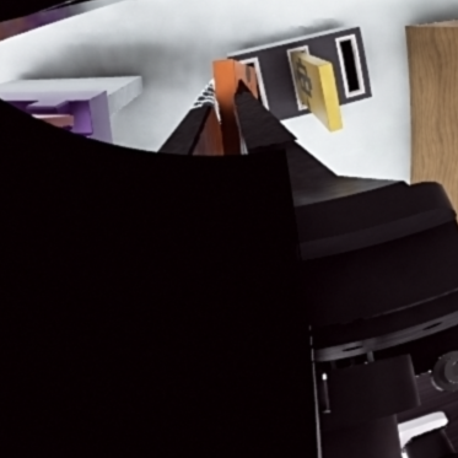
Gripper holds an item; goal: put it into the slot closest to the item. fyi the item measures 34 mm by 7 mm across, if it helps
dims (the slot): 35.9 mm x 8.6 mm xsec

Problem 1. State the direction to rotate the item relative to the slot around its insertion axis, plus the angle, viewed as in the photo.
counterclockwise, 7°
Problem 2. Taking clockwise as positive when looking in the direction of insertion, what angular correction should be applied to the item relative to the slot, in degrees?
-7°
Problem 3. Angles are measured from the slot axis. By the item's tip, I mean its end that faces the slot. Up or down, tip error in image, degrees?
Down 9°
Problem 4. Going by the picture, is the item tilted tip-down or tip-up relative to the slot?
tip-down
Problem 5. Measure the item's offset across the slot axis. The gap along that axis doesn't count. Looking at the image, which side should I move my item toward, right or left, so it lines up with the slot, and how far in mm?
Right, 3.1 mm
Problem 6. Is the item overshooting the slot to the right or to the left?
left
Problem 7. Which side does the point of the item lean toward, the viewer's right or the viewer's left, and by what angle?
The viewer's right, 8°
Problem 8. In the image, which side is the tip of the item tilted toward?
Right
